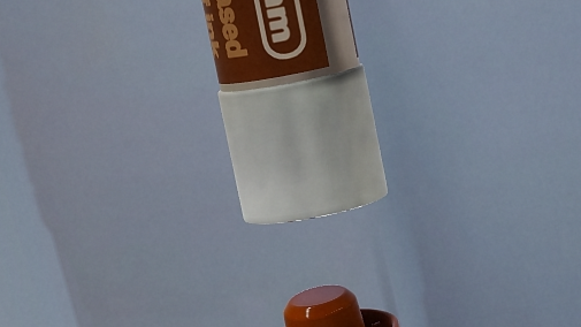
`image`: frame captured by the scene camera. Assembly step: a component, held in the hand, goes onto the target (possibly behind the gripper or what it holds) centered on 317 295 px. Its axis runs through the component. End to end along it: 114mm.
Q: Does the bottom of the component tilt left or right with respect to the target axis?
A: left
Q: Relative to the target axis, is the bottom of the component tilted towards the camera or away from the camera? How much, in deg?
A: 8.1 degrees towards
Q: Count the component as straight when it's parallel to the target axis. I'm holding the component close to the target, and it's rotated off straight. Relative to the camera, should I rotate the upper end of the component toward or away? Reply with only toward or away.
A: toward
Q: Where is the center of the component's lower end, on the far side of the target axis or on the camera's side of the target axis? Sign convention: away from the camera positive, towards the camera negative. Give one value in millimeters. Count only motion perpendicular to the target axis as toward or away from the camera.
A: 3
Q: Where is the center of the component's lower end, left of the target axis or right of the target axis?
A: right
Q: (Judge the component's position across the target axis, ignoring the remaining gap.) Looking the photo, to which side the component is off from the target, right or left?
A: Right
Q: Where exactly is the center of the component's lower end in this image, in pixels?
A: (316,207)
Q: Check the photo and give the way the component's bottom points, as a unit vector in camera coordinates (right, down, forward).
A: [0.18, 0.97, 0.19]
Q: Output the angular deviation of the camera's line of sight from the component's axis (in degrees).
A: 81.9
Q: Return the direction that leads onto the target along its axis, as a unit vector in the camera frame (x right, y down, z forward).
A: [0.20, 0.92, 0.33]
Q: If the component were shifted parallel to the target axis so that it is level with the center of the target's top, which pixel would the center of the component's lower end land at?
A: (334,284)
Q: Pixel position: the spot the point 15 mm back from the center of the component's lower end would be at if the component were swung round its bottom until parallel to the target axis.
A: (288,90)
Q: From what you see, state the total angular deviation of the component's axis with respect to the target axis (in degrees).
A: 8.5
